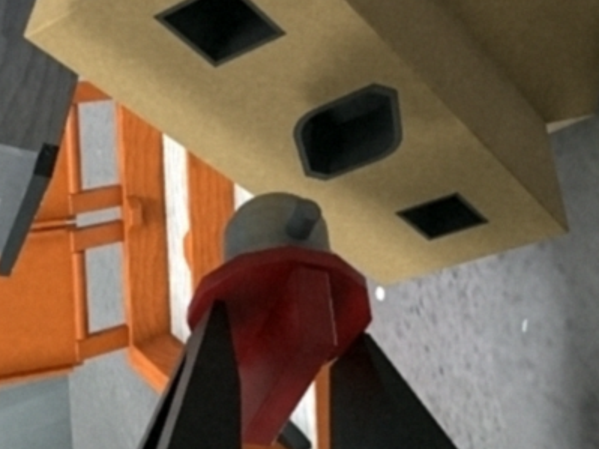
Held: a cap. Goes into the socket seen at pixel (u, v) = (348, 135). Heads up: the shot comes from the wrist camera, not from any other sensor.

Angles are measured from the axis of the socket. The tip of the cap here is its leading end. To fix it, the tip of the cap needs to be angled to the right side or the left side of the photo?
It needs to be angled to the right side.
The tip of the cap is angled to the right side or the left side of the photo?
It is angled to the left side.
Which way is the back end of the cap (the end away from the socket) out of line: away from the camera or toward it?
Toward it
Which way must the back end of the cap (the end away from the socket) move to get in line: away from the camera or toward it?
Away from the camera
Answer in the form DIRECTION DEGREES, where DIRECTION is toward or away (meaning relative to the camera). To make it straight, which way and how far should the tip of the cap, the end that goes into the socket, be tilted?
toward 14
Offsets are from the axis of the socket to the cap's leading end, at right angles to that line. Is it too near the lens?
Yes
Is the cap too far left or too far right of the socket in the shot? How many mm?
Left, 12.5 mm
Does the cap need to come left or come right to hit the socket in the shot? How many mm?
Right, 12.5 mm
